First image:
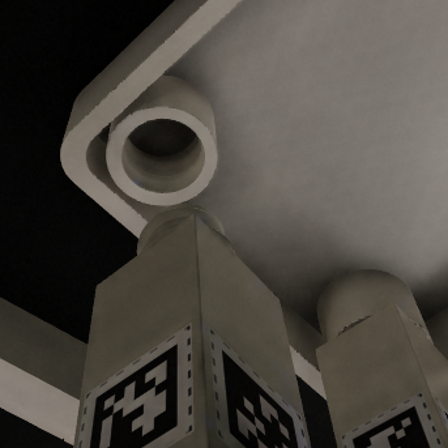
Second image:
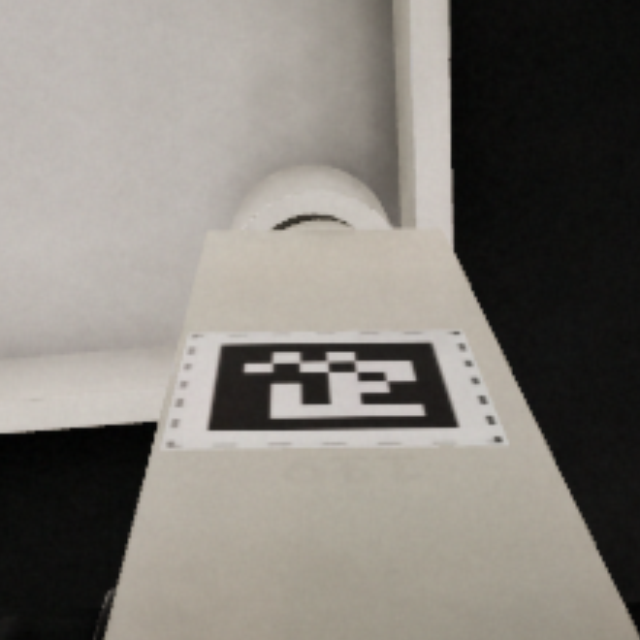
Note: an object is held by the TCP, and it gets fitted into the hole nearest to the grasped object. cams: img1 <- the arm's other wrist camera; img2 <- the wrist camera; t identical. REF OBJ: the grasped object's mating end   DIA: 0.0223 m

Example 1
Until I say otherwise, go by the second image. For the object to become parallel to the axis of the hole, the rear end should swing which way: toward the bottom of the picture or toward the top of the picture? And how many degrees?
1° up
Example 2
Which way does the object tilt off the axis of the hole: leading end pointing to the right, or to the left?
Right
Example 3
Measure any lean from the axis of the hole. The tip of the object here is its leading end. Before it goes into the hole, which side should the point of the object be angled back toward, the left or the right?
It should be angled back toward the left.
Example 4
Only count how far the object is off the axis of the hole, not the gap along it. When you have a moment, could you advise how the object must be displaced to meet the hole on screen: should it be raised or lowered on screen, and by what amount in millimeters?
Lowered, 8.9 mm
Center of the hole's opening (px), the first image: [162, 157]
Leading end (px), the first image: [185, 235]
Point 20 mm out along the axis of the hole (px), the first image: [161, 190]
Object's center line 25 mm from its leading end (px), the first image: [187, 290]
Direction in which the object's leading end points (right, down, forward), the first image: [0.09, -0.40, 0.91]
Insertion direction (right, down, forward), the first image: [0.10, -0.42, 0.90]
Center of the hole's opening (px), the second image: [313, 280]
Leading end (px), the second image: [319, 283]
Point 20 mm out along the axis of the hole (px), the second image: [319, 314]
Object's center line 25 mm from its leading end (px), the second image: [324, 339]
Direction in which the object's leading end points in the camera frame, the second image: [0.00, -0.41, 0.91]
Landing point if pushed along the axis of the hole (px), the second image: [310, 232]
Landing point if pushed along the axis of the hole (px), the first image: [184, 176]
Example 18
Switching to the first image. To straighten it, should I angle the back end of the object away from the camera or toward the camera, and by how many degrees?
Away from the camera, 2 degrees
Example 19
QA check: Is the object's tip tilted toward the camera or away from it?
The tip is tilted 2° away from the camera.
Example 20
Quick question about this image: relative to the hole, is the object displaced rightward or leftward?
It's displaced rightward.
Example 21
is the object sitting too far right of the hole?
yes
